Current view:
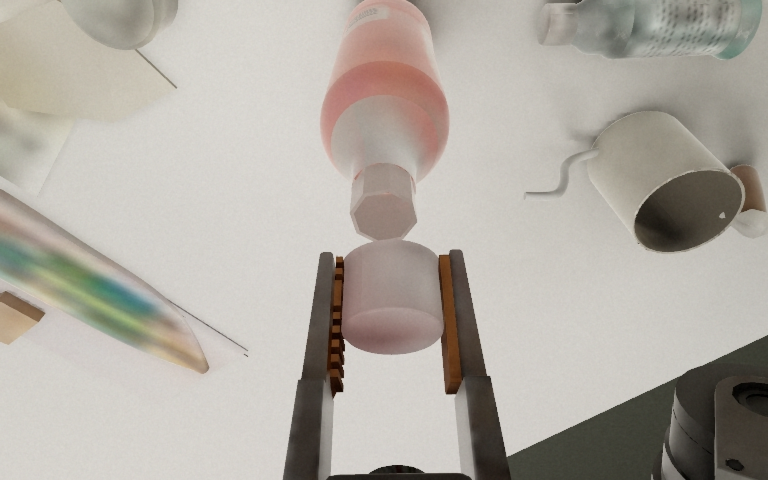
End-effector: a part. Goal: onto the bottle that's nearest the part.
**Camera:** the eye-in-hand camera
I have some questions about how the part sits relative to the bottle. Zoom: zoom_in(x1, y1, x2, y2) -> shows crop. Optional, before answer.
zoom_in(260, 120, 500, 360)
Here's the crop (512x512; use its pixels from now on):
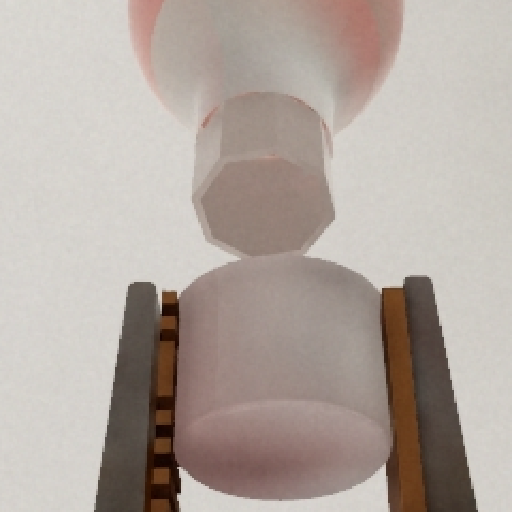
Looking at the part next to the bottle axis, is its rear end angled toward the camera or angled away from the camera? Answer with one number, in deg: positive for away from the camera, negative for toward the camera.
+14
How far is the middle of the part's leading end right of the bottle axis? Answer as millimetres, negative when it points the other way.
+2.4
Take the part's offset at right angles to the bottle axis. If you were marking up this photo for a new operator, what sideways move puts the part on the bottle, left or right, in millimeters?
Left, 2.4 mm
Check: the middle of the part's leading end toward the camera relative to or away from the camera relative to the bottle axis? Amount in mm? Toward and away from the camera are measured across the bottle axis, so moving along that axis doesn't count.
Away, 2.1 mm
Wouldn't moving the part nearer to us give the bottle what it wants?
Yes
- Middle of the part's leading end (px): (279, 320)
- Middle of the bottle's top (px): (263, 207)
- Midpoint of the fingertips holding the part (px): (279, 310)
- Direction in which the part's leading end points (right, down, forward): [-0.01, -0.79, 0.61]
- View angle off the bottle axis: 36°
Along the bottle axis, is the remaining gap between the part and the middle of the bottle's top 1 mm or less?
No
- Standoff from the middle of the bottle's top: 25.8 mm
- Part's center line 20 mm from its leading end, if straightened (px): (281, 421)
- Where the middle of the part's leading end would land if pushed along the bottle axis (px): (277, 217)
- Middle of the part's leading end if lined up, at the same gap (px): (263, 309)
